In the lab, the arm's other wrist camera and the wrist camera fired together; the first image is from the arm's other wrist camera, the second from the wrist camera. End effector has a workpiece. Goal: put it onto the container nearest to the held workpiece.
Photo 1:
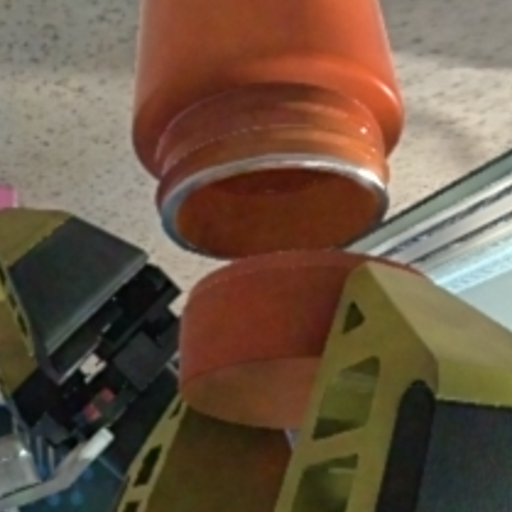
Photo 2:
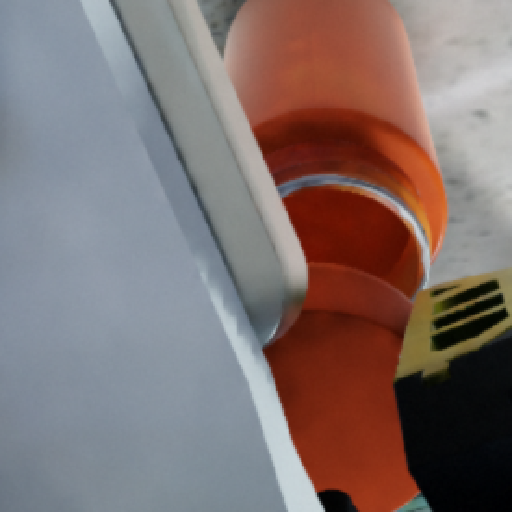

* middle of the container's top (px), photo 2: (327, 270)
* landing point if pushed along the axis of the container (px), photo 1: (308, 250)
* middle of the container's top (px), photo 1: (275, 220)
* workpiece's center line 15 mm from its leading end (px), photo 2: (312, 420)
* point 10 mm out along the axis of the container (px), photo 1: (280, 272)
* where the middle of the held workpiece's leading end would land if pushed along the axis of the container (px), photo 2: (313, 334)
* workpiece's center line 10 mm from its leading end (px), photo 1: (315, 359)
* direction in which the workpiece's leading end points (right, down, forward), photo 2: [0.00, -0.52, 0.85]
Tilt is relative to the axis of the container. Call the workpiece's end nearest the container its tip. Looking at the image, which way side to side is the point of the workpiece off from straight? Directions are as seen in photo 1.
Right
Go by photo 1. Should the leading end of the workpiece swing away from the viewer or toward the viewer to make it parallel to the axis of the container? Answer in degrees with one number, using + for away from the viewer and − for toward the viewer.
-6
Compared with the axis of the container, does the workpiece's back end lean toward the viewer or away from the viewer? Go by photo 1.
toward
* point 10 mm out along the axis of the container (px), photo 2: (328, 301)
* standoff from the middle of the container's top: 12.7 mm
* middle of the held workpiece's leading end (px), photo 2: (314, 375)
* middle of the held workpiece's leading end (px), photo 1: (315, 310)
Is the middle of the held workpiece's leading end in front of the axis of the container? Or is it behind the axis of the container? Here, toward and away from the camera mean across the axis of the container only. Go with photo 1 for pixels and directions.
behind
